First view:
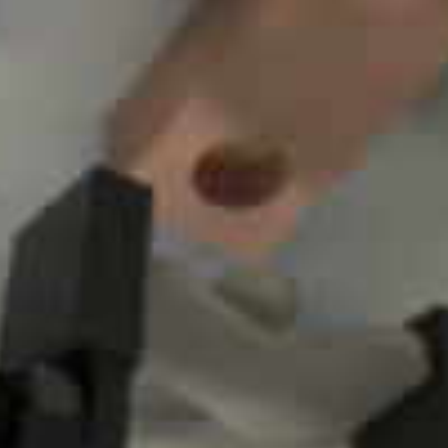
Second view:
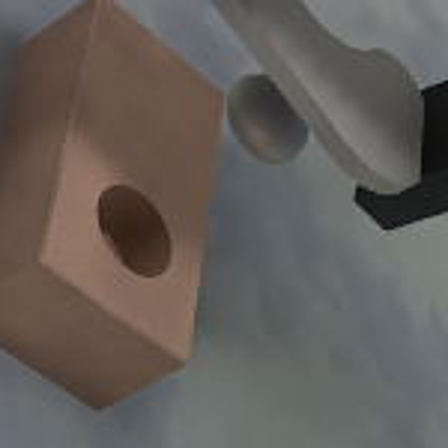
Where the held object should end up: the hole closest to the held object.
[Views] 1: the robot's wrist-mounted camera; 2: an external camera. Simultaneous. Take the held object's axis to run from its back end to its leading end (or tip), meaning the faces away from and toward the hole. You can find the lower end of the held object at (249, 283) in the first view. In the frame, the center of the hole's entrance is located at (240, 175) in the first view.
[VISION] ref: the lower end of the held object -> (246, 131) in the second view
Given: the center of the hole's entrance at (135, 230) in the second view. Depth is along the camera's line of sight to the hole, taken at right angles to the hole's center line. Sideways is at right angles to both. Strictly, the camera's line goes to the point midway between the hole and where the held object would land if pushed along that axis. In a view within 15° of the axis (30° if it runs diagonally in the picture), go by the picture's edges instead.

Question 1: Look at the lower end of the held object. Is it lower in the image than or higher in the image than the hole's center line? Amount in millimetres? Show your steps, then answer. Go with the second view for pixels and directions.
Leading end at (246, 131), hole at (135, 230)
Gap along the axis ≈ 22.8 mm
Pushed straight in, it lands at (124, 206)
Its miss has a component of 26.8 px toward the top of the picture
Scale that way ≈ 7.34 px/mm
Offset = 26.8 / 7.34 = 3.7 mm
Final answer: 3.7 mm higher
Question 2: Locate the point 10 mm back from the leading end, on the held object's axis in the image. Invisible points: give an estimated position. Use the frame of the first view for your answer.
(256, 347)
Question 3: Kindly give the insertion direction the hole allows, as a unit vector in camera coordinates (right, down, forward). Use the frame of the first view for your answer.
[-0.06, -0.58, 0.81]
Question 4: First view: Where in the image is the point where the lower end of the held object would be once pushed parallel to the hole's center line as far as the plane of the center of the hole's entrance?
(236, 157)
